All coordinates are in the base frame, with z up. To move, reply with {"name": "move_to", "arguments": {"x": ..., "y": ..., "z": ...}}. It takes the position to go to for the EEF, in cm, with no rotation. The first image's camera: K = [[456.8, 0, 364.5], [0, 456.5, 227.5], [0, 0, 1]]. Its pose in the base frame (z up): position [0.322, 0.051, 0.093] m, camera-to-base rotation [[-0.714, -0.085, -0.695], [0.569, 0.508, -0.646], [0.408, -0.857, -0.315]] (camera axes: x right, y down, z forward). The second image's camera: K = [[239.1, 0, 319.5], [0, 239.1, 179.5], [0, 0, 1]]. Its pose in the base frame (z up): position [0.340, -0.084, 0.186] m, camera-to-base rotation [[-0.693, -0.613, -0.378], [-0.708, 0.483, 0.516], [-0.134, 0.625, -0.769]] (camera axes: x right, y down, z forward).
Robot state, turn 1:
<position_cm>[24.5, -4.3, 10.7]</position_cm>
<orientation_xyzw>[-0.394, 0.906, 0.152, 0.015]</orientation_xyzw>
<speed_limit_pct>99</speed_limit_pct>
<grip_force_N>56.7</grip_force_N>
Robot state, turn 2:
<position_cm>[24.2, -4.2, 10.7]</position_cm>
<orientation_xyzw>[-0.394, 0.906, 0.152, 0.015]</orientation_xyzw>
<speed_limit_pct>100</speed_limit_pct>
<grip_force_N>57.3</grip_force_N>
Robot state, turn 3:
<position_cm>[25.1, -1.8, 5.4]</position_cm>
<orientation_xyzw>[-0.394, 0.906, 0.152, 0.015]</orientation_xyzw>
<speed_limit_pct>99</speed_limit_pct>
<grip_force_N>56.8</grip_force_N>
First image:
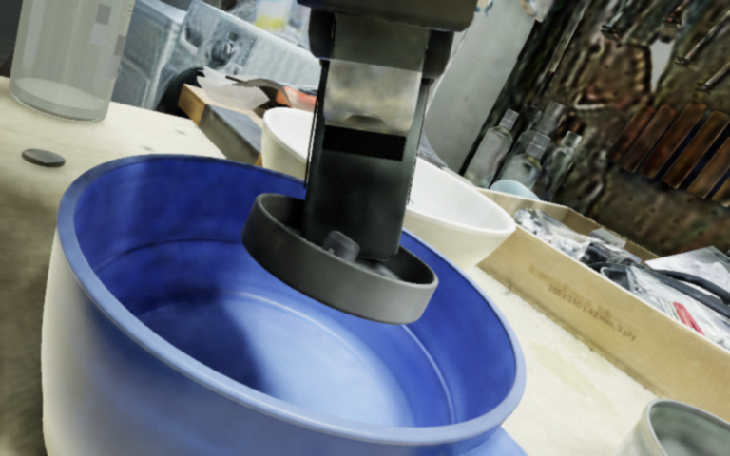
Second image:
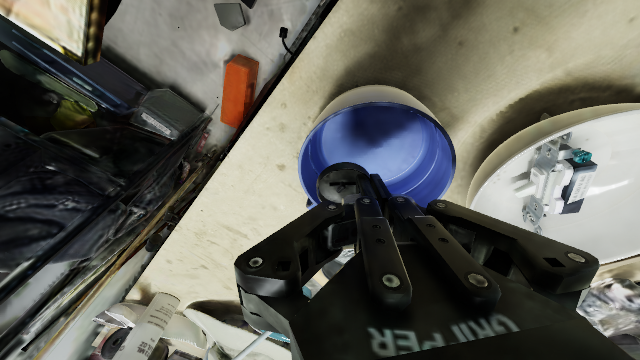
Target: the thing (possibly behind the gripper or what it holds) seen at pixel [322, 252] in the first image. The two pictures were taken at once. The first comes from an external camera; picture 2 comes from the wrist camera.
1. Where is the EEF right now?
[25.1, -1.8, 5.4]
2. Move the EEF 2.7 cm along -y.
{"name": "move_to", "arguments": {"x": 25.1, "y": -4.5, "z": 5.4}}
